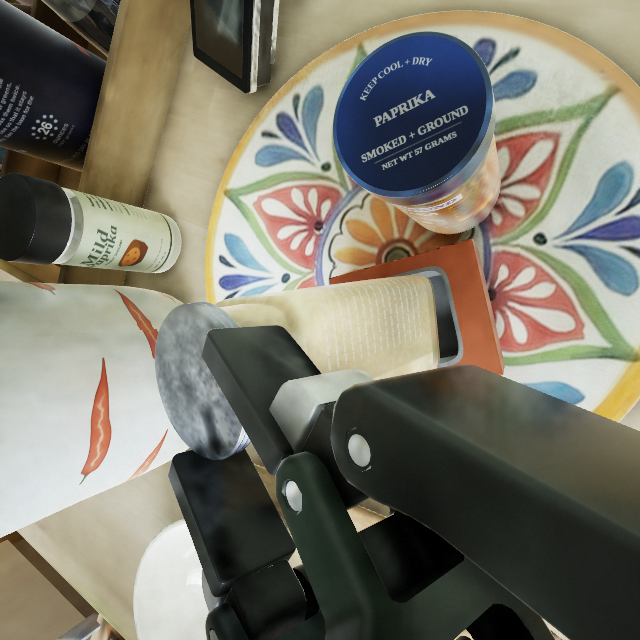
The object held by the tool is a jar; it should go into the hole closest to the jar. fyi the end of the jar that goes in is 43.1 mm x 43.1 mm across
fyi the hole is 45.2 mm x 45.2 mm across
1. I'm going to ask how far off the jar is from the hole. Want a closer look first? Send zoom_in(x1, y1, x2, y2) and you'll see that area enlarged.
zoom_in(100, 80, 490, 470)
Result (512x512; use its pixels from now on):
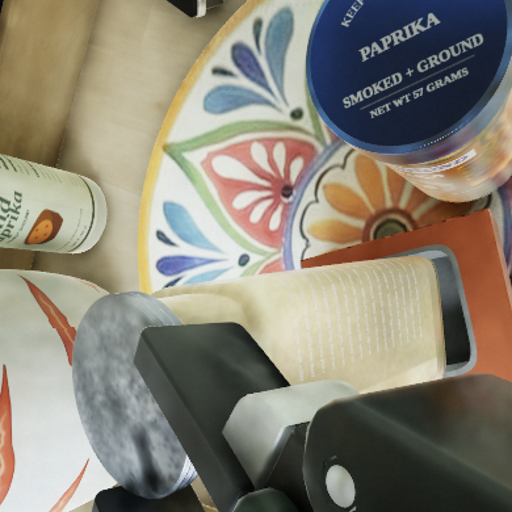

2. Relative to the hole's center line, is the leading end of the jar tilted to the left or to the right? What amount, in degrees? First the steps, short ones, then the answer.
Leading end at (386, 321)
50 mm back along its center line: (293, 348)
If it were straight, that would be at (337, 328)
The difference has a component of 47.3 px to the left
At about 3.42 px/mm, that's 47.3 / 3.42 = 13.8 mm
Its tail end leans asin(13.8 / 50) = 16° that way, so its leading end points to the right
=> 16° right

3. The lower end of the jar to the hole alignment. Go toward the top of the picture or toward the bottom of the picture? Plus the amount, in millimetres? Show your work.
Leading end at (386, 321), hole at (401, 318)
Gap along the axis ≈ 19.7 mm
Pushed straight in, it lands at (400, 319)
Its miss has a component of 0.2 px toward the bottom of the picture
Scale that way ≈ 2.64 px/mm
Offset = 0.2 / 2.64 = 0.1 mm
=> 0.1 mm up

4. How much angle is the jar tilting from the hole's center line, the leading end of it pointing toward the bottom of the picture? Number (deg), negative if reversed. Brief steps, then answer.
Leading end at (386, 321)
50 mm back along its center line: (293, 348)
If it were straight, that would be at (337, 328)
The difference has a component of 22.2 px toward the bottom of the picture
At about 3.67 px/mm, that's 22.2 / 3.67 = 6.0 mm
Its tail end leans asin(6.0 / 50) = 7° that way, so its leading end points toward the top of the picture
=> -7

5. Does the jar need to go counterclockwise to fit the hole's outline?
Yes

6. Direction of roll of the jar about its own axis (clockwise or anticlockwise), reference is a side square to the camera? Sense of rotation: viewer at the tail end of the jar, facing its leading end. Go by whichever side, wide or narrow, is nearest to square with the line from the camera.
Clockwise
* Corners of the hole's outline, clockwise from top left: (334, 274), (448, 245), (475, 367), (357, 387)
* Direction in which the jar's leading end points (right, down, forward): [0.65, -0.14, 0.75]
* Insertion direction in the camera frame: [0.42, -0.03, 0.91]
